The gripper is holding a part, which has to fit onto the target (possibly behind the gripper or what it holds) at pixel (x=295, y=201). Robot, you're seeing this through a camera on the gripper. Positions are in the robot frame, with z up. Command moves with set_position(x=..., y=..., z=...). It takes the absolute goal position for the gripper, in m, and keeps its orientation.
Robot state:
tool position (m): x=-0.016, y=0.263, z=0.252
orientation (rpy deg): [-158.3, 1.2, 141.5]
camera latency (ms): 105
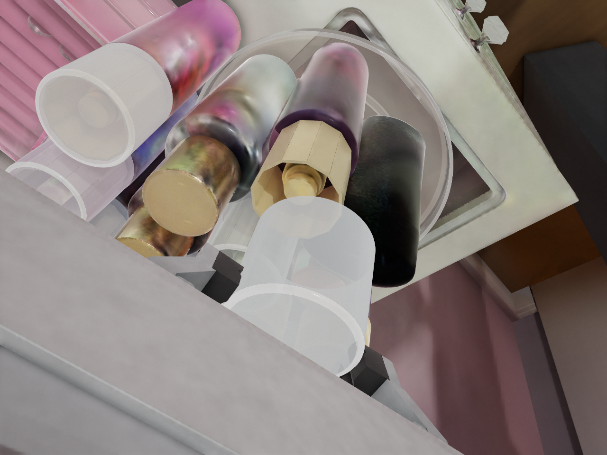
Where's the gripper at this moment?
x=-0.016, y=0.263, z=0.252

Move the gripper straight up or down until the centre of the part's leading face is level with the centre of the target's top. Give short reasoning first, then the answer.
Now at x=-0.016, y=0.263, z=0.252
Move by x=0.000, y=0.000, z=-0.029
x: -0.016 + 0.000 = -0.016
y: 0.263 + 0.000 = 0.263
z: 0.252 - 0.029 = 0.223
=> set_position(x=-0.016, y=0.263, z=0.223)

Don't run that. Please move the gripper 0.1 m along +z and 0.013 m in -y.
set_position(x=-0.016, y=0.250, z=0.352)
